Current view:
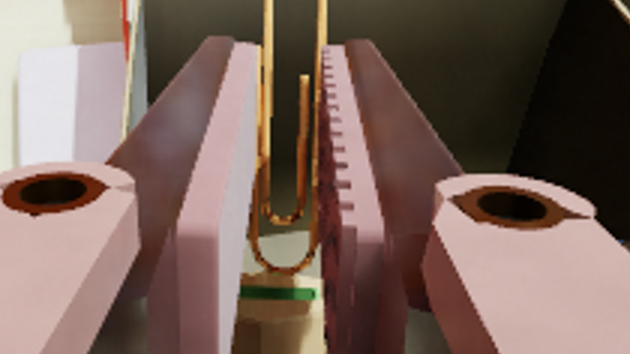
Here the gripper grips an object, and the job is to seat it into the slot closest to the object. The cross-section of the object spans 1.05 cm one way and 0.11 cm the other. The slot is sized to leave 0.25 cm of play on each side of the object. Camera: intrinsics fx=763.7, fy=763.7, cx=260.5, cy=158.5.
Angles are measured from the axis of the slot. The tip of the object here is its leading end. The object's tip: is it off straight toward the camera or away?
Away, by 3°.
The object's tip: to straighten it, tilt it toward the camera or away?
Toward, by 3°.
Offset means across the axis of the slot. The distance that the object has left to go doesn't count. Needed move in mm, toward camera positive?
-2 mm
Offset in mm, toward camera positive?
2 mm
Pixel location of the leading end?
(282, 275)
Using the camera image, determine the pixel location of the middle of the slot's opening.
(266, 292)
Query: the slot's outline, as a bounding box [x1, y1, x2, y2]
[214, 285, 316, 300]
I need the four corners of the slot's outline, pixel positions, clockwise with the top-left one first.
(219, 285), (315, 288), (316, 300), (214, 297)
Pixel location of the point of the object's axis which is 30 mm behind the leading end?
(288, 78)
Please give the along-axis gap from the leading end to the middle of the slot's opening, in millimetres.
4 mm
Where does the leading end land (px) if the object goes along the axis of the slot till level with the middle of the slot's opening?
(282, 297)
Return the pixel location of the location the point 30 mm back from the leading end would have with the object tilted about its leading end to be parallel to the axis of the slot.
(286, 78)
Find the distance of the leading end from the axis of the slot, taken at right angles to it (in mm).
3 mm
